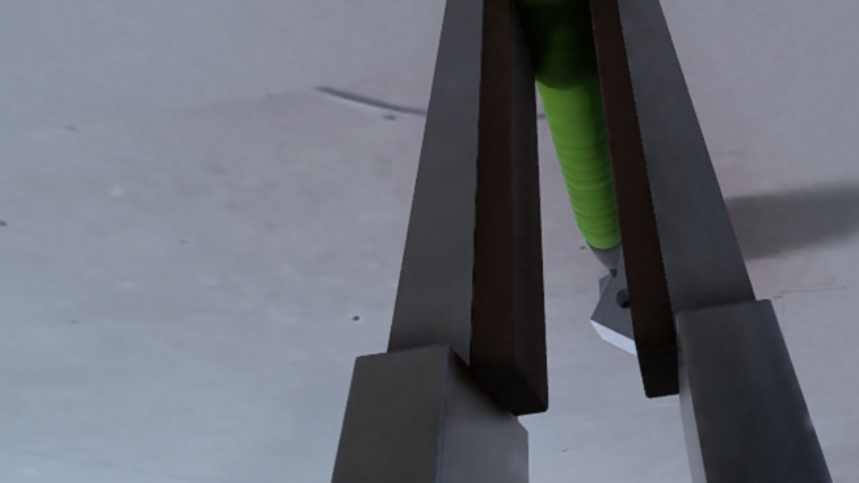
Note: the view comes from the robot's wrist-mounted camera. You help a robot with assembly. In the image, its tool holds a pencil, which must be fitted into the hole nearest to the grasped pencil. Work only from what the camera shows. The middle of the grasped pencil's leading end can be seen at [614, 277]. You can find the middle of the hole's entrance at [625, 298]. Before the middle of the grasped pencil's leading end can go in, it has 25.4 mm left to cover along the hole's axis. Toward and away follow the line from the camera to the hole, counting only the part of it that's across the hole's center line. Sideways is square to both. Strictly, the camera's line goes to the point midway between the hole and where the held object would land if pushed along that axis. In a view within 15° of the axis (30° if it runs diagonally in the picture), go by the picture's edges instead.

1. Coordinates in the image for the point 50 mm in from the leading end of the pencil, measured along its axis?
[588, 151]
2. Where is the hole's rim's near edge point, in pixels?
[629, 307]
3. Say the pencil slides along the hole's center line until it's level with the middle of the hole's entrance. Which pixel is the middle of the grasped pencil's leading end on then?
[627, 307]
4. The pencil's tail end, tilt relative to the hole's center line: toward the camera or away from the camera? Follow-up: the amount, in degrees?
Away, 4°
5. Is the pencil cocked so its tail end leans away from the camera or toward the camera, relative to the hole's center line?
Away
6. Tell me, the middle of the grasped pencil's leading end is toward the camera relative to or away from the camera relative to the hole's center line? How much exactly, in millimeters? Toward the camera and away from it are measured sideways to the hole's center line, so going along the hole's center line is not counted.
Toward, 2.5 mm
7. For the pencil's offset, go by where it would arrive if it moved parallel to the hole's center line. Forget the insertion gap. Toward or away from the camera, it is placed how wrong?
Too much toward the camera
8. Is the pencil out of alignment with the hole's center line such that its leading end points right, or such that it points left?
Left
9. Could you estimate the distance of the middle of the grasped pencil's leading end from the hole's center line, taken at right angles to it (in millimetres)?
2.5 mm
